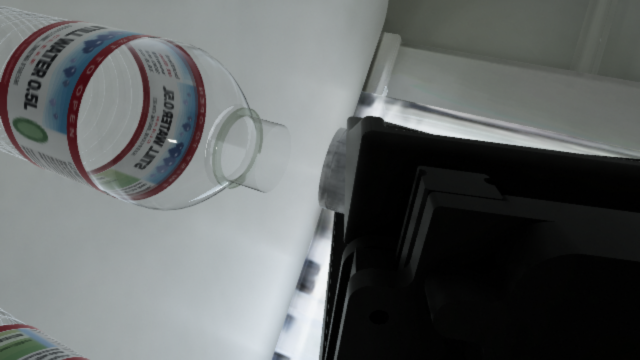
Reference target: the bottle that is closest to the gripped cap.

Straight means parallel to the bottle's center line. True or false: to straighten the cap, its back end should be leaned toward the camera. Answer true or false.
true
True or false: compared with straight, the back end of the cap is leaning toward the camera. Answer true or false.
false
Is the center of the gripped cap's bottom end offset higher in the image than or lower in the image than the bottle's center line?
higher
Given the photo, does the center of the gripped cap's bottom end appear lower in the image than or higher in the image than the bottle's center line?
higher
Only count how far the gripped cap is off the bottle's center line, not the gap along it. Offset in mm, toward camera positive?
-6 mm
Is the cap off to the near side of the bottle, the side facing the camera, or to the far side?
far
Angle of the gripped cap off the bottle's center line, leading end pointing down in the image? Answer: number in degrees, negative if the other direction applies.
+2
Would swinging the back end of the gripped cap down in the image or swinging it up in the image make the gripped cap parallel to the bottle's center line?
down
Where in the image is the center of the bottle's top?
(241, 149)
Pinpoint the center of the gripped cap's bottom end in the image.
(332, 167)
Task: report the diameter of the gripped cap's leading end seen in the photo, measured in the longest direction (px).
83 px
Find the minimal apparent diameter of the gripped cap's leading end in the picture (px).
18 px
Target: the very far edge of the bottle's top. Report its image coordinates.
(260, 154)
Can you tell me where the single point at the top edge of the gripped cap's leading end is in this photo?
(343, 128)
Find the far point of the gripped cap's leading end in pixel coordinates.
(340, 170)
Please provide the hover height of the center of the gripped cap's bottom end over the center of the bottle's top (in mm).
33 mm
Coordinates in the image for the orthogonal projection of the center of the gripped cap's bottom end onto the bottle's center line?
(325, 174)
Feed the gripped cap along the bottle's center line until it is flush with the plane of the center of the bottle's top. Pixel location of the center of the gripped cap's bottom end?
(251, 144)
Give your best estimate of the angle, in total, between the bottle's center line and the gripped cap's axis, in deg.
5°
